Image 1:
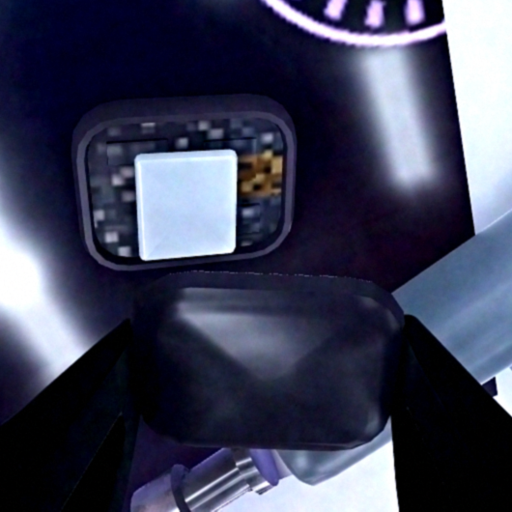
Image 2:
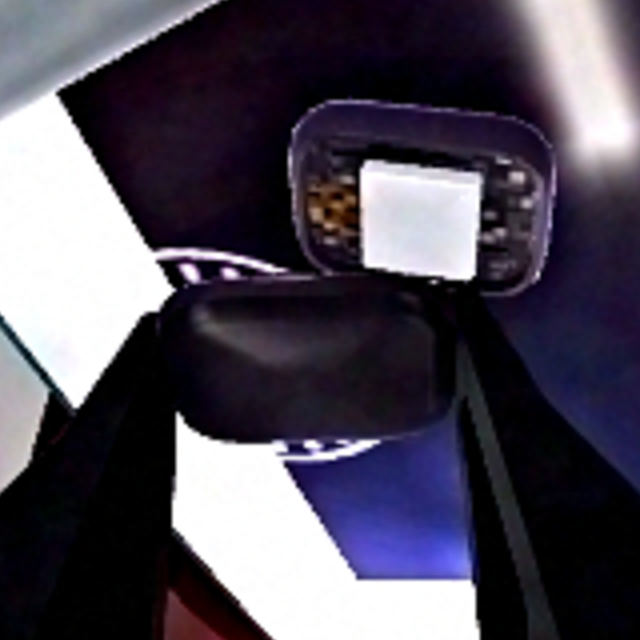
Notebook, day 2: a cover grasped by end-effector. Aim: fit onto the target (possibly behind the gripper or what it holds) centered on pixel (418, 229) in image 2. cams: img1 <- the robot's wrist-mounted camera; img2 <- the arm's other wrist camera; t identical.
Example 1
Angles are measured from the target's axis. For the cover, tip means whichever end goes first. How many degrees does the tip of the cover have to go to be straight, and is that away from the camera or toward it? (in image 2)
4°, toward the camera
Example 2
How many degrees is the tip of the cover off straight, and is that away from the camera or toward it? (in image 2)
4°, away from the camera
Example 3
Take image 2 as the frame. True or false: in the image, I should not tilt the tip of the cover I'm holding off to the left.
True
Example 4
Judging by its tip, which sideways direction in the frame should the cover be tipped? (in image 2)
Right
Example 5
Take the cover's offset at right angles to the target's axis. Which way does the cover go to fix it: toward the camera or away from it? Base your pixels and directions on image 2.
Away from the camera, 6 mm.
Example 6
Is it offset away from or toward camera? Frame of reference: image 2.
Toward
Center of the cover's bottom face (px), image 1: (267, 359)
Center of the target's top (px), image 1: (188, 210)
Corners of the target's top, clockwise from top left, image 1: (133, 159), (239, 154), (236, 255), (139, 263)
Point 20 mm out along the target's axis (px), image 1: (197, 270)
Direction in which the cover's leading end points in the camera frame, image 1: [0.00, -0.43, 0.90]
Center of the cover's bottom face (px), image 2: (310, 357)
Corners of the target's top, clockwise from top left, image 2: (358, 170), (481, 185), (473, 285), (360, 269)
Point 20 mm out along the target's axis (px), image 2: (396, 319)
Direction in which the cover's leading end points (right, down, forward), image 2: [0.01, -0.65, 0.76]
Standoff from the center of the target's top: 35 mm
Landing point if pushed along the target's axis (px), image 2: (360, 190)
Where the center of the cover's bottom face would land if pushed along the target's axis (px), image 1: (235, 237)
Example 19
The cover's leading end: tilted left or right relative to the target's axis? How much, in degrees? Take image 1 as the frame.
Right, 13°
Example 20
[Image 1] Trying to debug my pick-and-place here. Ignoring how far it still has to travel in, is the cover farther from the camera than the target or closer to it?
Farther
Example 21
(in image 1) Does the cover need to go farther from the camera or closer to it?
Closer to the camera, by 9 mm.
